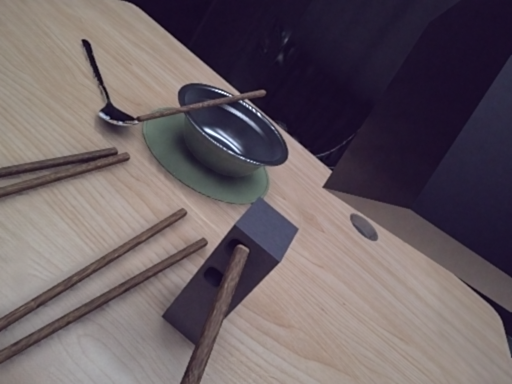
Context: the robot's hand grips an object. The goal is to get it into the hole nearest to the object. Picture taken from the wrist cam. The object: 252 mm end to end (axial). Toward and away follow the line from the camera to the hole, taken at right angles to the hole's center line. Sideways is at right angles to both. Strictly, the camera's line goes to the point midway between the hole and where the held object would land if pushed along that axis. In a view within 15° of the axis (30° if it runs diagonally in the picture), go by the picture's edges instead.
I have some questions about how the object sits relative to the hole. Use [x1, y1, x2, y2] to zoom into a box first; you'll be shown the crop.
[210, 190, 310, 290]
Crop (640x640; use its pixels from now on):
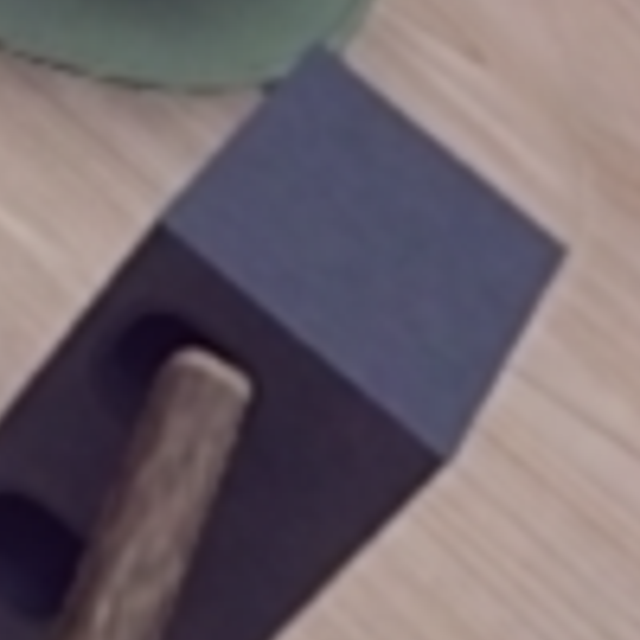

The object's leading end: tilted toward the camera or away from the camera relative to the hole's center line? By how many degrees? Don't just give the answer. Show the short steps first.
If it were straight, the object would be seen about 39° from end-on
It's seen about 47° from end-on
Its tail end leans 47 - 39 = 8° away from the camera, so its leading end points toward the camera
=> toward, 8°

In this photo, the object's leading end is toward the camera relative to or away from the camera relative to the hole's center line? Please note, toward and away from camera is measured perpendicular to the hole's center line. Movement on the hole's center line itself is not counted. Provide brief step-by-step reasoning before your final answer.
Leading end at (203, 383), hole at (172, 382)
Gap along the axis ≈ 5.8 mm
Pushed straight in, it lands at (230, 348)
Its miss has a component of 62.2 px toward the camera
Scale that way ≈ 9.27 px/mm
Offset = 62.2 / 9.27 = 6.7 mm
=> toward

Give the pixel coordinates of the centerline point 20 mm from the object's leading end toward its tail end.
(131, 567)
